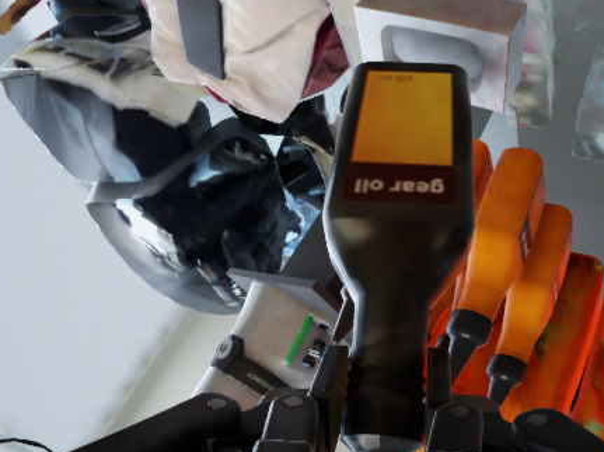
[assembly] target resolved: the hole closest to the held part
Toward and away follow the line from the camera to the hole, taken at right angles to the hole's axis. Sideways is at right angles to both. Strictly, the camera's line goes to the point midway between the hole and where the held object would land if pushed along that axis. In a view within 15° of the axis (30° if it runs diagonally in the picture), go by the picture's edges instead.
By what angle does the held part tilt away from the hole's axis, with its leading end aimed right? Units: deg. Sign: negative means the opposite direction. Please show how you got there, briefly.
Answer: Leading end at (410, 86)
50 mm back along its center line: (404, 157)
If it were straight, that would be at (364, 154)
The difference has a component of 35.0 px right
At about 2.26 px/mm, that's 35.0 / 2.26 = 15.5 mm
Its back end leans asin(15.5 / 50) = 18° that way, so its leading end points left
=> -18
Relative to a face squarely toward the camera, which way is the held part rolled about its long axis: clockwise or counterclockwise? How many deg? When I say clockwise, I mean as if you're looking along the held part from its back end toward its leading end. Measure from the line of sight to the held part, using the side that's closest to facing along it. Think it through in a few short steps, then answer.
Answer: Across its leading end, its midline runs from (356, 85) to (465, 89)
Square to the camera, that would run from (356, 82) to (464, 91)
So it's rolled about 4° counterclockwise
=> 4° counterclockwise
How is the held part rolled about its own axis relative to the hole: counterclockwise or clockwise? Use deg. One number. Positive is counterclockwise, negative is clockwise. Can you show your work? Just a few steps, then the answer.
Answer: Across its leading end, its midline runs from (356, 85) to (465, 89)
Matched to the hole, that would run from (357, 87) to (465, 86)
So it's rolled about 4° clockwise
=> -4
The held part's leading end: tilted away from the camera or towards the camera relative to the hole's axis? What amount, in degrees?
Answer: 13° away
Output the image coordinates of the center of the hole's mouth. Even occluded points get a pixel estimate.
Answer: (430, 59)
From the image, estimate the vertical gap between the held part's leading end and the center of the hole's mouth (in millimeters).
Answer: 24.6
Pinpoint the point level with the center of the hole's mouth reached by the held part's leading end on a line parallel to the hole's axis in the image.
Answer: (429, 59)
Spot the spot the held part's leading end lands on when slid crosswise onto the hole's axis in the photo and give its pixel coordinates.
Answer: (411, 86)
